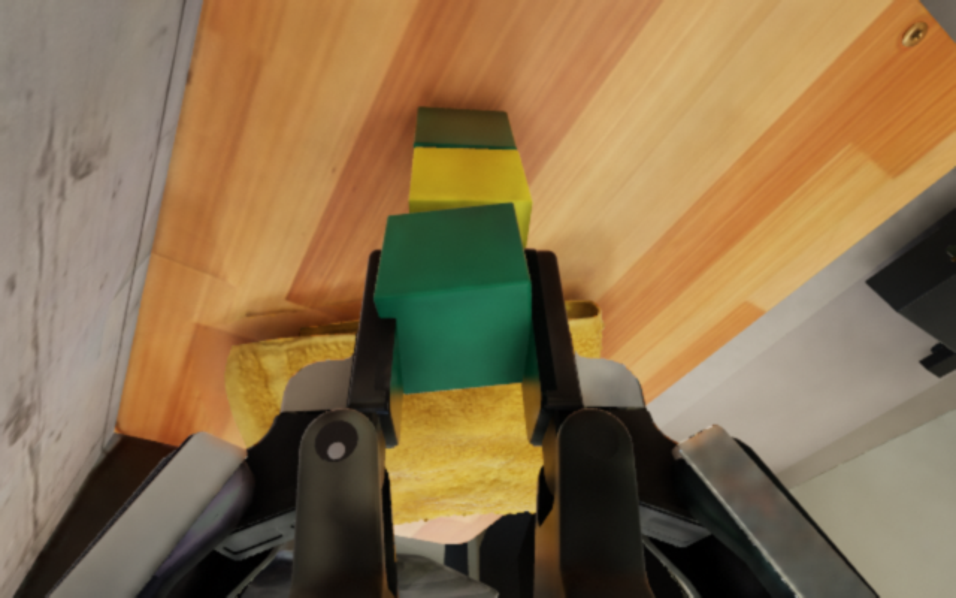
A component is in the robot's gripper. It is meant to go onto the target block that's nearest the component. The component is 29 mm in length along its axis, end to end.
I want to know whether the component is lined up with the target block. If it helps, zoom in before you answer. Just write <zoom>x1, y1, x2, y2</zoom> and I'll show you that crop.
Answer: <zoom>350, 180, 590, 420</zoom>
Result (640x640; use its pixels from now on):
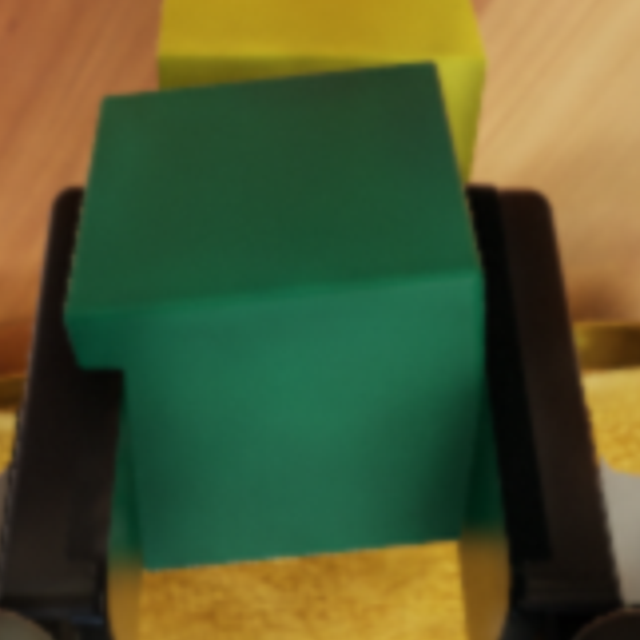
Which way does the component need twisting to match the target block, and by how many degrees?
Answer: Clockwise, 8°
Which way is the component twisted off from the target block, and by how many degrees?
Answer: Counterclockwise, 8°
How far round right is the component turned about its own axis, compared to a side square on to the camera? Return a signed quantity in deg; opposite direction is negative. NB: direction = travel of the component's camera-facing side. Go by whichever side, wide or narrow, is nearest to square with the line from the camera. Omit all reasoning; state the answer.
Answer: -5
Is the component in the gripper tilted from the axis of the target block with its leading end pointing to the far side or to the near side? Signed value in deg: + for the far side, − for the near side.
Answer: 0
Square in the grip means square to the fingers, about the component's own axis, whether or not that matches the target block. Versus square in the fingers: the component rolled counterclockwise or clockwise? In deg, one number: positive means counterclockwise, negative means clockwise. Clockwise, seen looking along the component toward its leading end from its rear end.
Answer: 8
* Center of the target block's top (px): x=317, y=193
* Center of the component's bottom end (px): x=287, y=211
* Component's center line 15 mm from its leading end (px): x=291, y=316
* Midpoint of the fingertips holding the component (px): x=297, y=265
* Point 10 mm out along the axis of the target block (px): x=322, y=258
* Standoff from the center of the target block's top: 2.7 mm
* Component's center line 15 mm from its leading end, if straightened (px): x=291, y=317
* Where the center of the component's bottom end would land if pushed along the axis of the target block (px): x=286, y=194
